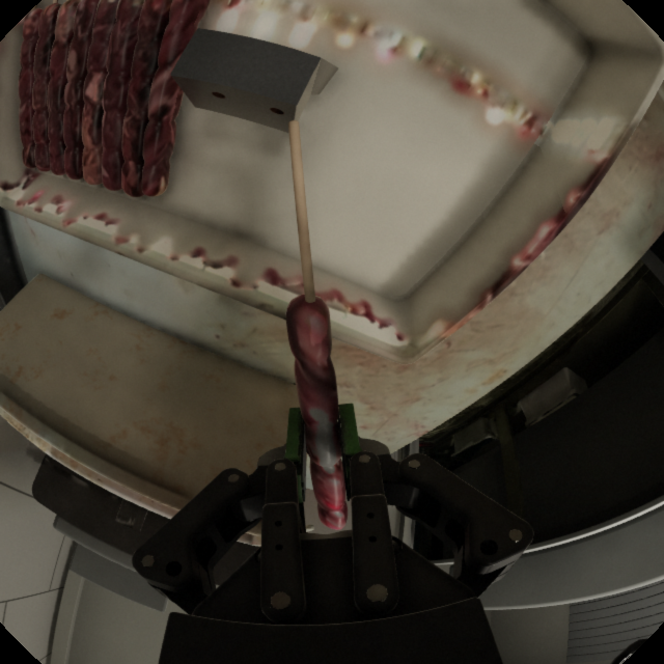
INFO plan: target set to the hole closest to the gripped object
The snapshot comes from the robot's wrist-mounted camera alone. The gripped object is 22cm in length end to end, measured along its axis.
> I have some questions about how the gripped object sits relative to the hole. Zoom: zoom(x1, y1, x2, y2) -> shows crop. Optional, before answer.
zoom(230, 90, 340, 200)
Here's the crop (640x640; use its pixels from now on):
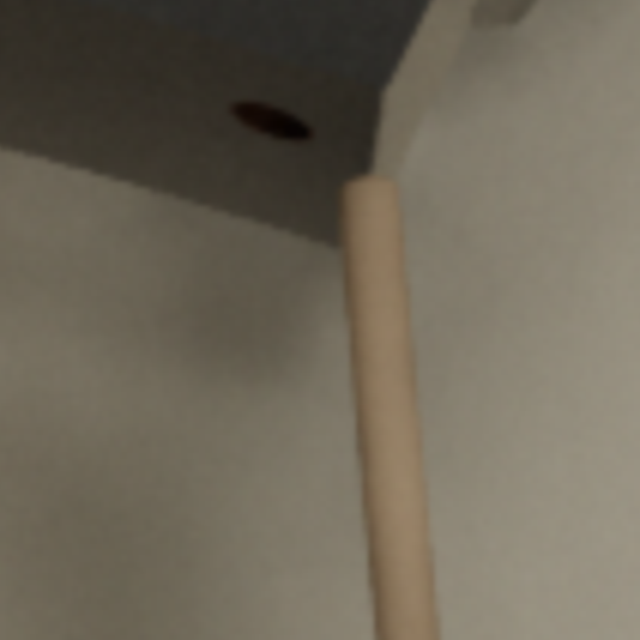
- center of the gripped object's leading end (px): (367, 184)
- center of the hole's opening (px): (271, 121)
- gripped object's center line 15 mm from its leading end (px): (384, 388)
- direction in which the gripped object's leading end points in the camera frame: [-0.08, -0.94, -0.33]
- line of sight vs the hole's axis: 71°
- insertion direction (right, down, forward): [0.36, -0.89, -0.27]
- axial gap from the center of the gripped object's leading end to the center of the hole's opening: 2.5 mm
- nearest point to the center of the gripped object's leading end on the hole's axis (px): (257, 152)
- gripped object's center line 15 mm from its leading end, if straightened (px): (281, 377)
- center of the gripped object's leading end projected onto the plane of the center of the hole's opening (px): (381, 153)

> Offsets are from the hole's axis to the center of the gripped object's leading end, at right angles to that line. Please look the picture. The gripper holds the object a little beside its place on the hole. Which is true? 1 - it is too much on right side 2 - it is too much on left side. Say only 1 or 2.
1

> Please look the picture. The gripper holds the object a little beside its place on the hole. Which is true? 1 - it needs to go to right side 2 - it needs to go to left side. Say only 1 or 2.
2
